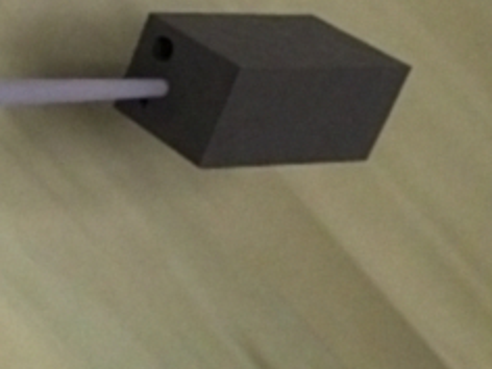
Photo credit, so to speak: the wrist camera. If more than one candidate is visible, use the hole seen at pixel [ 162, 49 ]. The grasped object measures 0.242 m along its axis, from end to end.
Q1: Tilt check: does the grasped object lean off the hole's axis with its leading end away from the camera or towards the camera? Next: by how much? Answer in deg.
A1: 3° away

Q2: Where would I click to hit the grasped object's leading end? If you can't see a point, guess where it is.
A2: [162, 87]

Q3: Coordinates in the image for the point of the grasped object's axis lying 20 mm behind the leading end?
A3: [98, 89]

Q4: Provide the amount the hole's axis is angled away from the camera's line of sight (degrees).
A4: 44

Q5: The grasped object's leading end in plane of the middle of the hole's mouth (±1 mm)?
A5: yes

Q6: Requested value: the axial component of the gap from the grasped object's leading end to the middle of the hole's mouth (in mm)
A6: 0

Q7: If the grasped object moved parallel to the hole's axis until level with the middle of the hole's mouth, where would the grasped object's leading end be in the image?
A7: [163, 87]

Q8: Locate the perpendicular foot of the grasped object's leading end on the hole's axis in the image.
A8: [162, 49]

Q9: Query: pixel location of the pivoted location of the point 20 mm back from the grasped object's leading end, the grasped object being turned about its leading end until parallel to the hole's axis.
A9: [94, 88]
